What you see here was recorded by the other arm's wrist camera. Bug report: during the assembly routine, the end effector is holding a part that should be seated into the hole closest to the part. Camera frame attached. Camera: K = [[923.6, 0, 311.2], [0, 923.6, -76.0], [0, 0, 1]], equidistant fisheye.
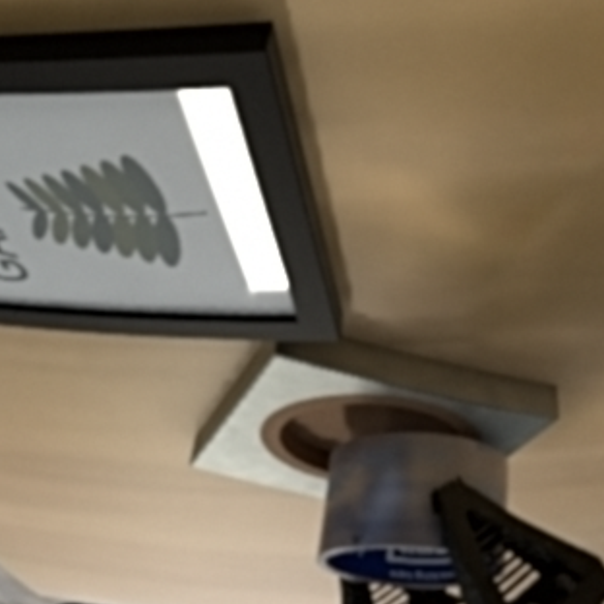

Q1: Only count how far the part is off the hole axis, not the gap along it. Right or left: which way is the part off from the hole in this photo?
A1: It's off to the right.
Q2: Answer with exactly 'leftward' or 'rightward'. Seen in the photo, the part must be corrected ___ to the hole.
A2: leftward
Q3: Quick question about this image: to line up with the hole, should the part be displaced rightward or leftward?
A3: It should be displaced leftward.
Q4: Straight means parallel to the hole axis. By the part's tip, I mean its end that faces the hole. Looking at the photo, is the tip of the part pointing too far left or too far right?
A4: It's pointing too far right.
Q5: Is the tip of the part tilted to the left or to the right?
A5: The tip is tilted to the right.
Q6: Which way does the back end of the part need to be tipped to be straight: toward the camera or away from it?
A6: The back end needs to be tipped toward the camera.
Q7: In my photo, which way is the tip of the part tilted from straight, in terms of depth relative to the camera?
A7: Toward the camera
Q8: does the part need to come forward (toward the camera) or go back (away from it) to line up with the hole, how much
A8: forward, 12.0 mm
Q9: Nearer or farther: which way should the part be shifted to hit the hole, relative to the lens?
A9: Nearer
